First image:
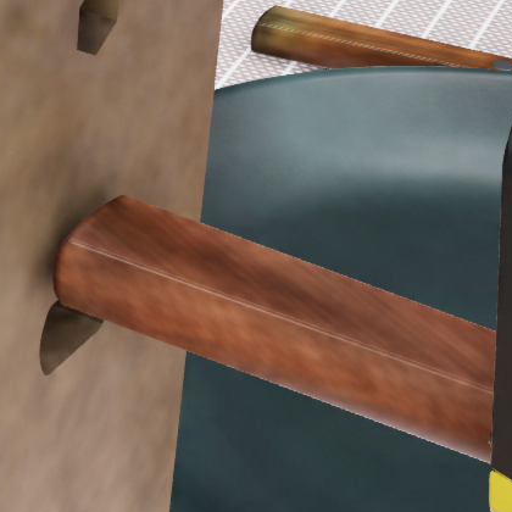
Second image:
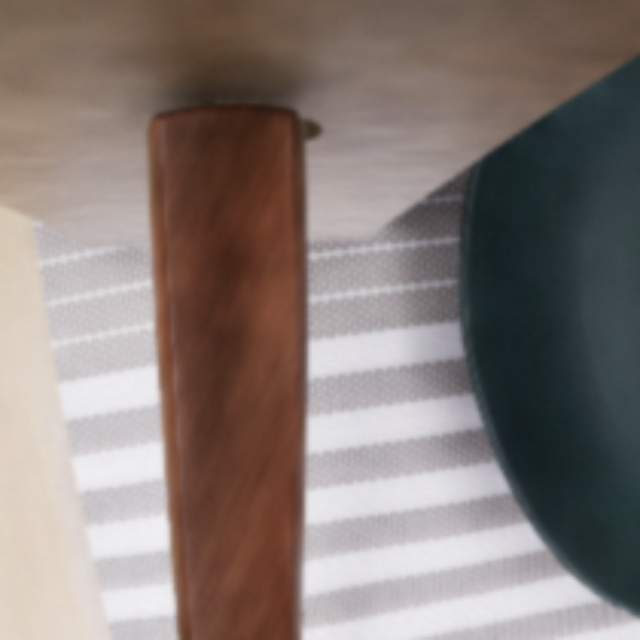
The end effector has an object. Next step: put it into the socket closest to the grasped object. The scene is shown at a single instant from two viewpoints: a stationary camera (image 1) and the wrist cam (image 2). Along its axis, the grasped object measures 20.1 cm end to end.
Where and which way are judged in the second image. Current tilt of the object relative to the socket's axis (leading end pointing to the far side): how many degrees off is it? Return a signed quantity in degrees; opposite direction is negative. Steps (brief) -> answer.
Leading end at (224, 106)
50 mm back along its center line: (238, 564)
If it were straight, that would be at (238, 564)
The difference has a component of 0.3 px to the far side
At about 3.23 px/mm, that's 0.3 / 3.23 = 0.1 mm
Its rear end leans asin(0.1 / 50) = 0° that way
Answer: 0
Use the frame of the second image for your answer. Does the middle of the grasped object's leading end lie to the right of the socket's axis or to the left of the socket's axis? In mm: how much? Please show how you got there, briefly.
Leading end at (224, 106), socket at (250, 132)
Gap along the axis ≈ 0.6 mm
Pushed straight in, it lands at (224, 101)
Its miss has a component of 24.6 px left
Scale that way ≈ 8.79 px/mm
Offset = 24.6 / 8.79 = 2.8 mm
Answer: 2.8 mm left
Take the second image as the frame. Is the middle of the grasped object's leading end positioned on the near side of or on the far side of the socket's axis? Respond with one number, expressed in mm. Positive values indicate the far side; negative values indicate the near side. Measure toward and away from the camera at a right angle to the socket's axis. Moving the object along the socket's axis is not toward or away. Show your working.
The second image: leading end at (224, 106), socket at (250, 132)
The first image: leading end at (75, 242), socket at (76, 317)
Let g be the gap along the axis, d the offset away from the second image's camera, and s the offset to the right in the second image
s ≈ -2.8 mm
In the second image it looks -3.0 mm out along the axis: 0.96 g + 0.29 d = -3.0
In the first image it looks -8.3 mm across the axis (down is positive): 0.81 d - 0.59 s = -8.3
Solving: g = 0.6 mm, d = -12.3 mm
Answer: -12.3
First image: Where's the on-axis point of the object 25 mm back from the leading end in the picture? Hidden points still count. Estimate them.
(262, 310)
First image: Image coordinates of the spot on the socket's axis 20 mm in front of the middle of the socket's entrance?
(219, 371)
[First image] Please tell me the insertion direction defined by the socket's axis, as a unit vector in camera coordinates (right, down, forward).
[-0.82, -0.33, 0.47]
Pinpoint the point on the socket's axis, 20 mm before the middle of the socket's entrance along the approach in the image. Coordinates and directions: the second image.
(255, 289)
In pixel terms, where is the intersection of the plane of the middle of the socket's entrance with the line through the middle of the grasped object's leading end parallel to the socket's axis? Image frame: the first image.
(71, 241)
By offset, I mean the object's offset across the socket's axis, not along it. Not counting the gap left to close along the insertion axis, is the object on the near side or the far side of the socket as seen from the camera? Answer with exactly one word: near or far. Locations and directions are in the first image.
near
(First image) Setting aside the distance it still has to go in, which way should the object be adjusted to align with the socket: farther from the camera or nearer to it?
Farther
